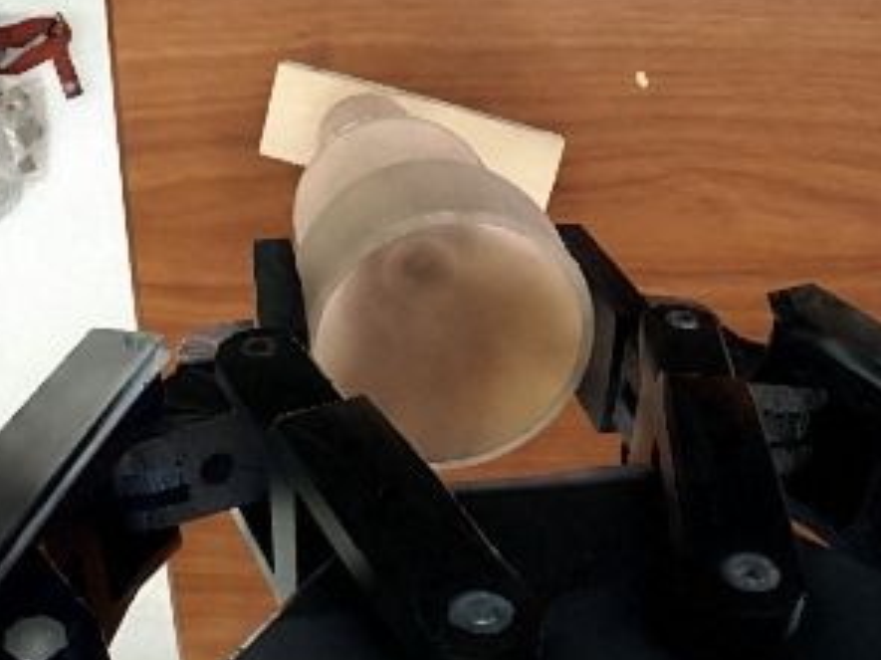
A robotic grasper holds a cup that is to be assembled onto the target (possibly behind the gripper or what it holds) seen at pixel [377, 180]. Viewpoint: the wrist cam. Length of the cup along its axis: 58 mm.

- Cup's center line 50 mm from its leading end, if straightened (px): (358, 269)
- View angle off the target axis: 11.6°
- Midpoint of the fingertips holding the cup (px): (415, 274)
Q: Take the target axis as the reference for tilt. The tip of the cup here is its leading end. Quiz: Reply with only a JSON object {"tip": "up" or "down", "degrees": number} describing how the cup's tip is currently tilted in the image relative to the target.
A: {"tip": "up", "degrees": 10.6}
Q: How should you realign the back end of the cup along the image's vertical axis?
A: Tilt it up
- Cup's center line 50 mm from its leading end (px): (442, 326)
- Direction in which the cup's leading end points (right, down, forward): [-0.03, -0.47, 0.88]
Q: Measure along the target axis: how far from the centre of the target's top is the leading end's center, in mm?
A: Hard to tell from nearly end-on: about 17 to 41 mm. A look from the side would settle it.
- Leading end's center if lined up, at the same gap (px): (356, 206)
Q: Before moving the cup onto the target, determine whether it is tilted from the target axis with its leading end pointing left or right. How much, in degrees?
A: Left, 15.6°
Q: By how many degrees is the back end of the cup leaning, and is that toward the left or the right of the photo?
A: 15.6°, toward the right.
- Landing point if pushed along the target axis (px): (408, 182)
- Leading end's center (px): (393, 209)
